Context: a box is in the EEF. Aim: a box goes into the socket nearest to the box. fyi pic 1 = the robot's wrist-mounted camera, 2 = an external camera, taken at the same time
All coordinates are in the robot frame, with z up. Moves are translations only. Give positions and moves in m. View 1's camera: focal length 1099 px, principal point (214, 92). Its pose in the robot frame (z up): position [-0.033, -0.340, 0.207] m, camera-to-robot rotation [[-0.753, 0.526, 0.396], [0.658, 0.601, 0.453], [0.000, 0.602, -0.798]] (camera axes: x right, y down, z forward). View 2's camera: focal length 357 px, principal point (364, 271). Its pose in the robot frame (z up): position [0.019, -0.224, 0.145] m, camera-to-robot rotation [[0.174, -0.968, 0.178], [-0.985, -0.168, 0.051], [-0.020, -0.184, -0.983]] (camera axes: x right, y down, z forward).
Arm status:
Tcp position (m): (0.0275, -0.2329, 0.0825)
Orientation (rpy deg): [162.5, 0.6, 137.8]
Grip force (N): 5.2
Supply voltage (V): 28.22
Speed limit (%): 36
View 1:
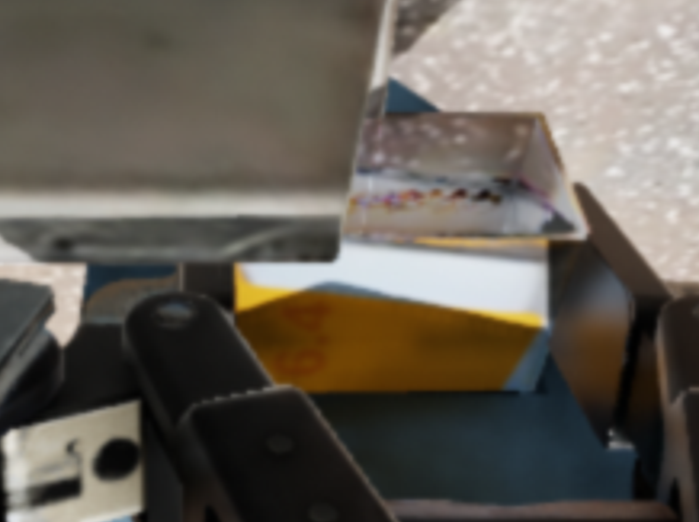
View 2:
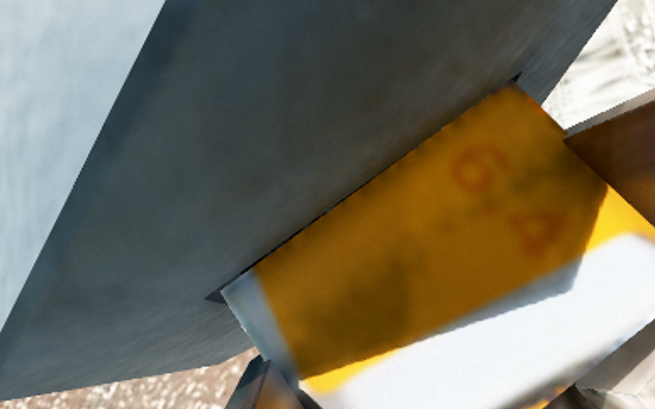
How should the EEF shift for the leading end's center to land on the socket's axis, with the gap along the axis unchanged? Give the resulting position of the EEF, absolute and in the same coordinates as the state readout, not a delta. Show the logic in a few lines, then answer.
Now at (0.0275, -0.2329, 0.0825)
Move by (0.0000, 0.0000, -0.0027)
x: 0.0275 + 0.0000 = 0.0275
y: -0.2329 + 0.0000 = -0.2329
z: 0.0825 - 0.0027 = 0.0798
=> (0.0275, -0.2329, 0.0798)
